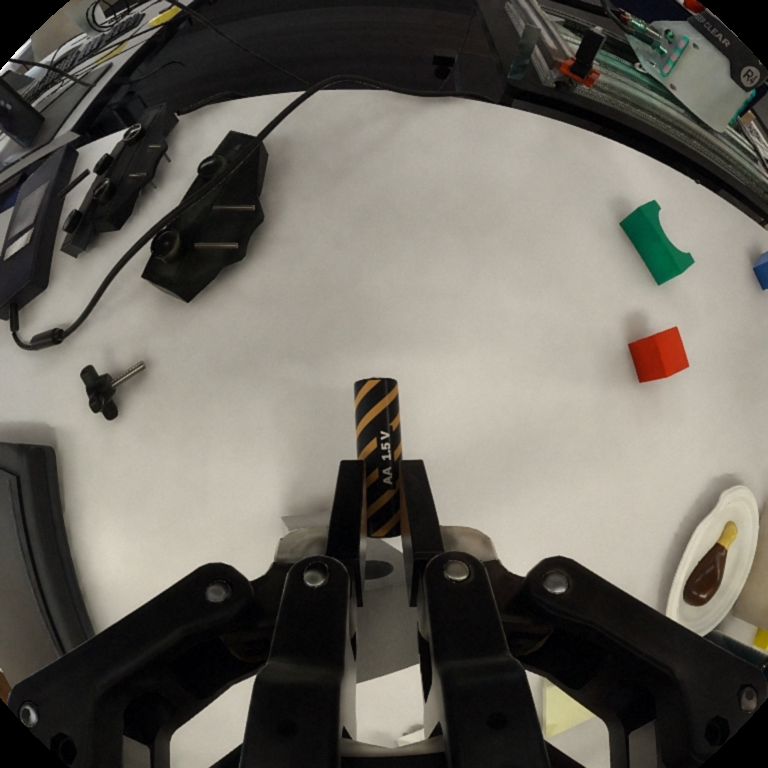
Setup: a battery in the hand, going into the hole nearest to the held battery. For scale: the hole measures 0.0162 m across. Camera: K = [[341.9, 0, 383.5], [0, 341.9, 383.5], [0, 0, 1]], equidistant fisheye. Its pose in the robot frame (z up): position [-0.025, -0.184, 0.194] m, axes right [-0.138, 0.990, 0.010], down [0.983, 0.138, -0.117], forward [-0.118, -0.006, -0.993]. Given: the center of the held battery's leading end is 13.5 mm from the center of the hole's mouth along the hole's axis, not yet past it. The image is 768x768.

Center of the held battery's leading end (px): (384, 533)
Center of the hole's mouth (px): (369, 569)
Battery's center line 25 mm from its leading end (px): (379, 455)
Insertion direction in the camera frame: [0.07, 0.99, -0.12]
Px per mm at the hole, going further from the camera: 1.2
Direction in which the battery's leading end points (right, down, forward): [0.06, 0.98, -0.19]
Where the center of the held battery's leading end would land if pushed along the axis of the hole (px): (386, 571)
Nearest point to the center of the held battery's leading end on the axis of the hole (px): (366, 532)
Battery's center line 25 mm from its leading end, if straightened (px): (378, 456)

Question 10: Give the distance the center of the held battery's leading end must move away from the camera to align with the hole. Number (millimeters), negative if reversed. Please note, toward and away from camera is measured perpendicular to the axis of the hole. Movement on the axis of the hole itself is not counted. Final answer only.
2.5

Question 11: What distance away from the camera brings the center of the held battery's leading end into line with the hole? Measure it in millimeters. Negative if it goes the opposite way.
2.5

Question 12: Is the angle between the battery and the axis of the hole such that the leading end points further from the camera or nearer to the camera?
Nearer

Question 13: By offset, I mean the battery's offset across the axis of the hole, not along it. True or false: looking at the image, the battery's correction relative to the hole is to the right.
False

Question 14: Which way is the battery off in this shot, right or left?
It's off to the right.

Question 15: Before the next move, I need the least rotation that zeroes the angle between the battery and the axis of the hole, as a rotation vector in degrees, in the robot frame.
[-1, 4, 1]

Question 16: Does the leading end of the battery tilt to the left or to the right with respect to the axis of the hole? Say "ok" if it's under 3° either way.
ok

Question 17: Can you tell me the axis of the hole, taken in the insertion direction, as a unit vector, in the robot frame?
[0.98, 0.20, 0.00]

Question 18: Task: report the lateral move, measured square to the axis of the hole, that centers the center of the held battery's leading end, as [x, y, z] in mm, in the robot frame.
[1.2, -5.7, -2.3]
